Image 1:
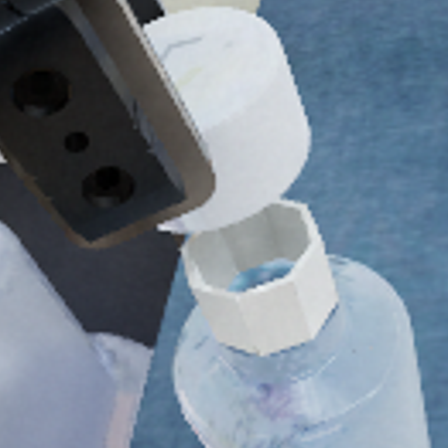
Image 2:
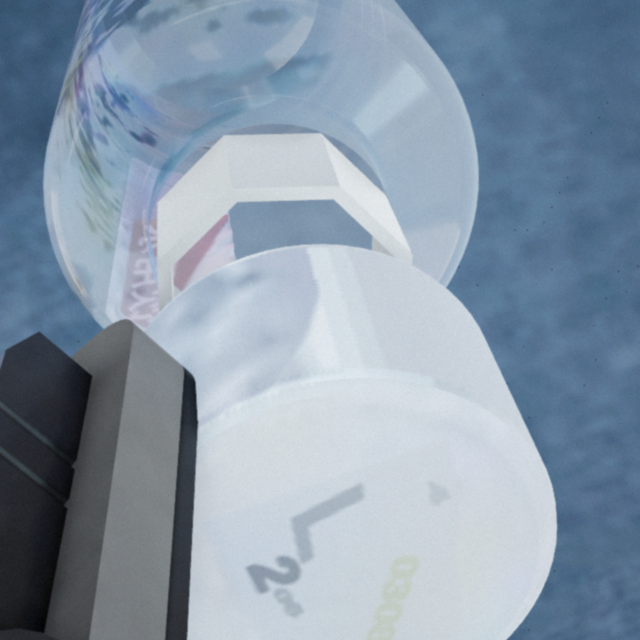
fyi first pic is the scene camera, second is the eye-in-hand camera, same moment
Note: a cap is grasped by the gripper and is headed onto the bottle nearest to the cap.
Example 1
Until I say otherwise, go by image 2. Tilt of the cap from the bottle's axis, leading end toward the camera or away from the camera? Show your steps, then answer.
If it were straight, the cap would be seen about 29° from end-on
It's seen about 35° from end-on
Its tail end leans 35 - 29 = 6° away from the camera, so its leading end points toward the camera
=> toward
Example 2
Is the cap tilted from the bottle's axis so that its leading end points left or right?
left
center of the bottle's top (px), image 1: [248, 244]
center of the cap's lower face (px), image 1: [215, 160]
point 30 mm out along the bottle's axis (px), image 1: [197, 121]
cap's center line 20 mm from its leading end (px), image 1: [173, 75]
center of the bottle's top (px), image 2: [286, 308]
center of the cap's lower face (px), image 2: [304, 405]
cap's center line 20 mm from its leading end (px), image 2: [339, 556]
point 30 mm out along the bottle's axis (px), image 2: [313, 461]
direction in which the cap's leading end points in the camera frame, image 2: [-0.09, -0.52, 0.85]
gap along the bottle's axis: 21.0 mm
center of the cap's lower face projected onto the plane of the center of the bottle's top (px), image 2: [287, 306]
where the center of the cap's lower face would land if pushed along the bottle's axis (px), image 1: [249, 243]
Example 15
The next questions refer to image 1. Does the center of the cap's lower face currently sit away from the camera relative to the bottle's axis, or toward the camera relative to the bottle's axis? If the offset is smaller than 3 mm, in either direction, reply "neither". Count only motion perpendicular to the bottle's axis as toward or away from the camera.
neither
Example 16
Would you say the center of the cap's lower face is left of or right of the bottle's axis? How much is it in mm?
right, 0.2 mm
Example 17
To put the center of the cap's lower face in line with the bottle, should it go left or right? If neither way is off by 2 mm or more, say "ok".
ok
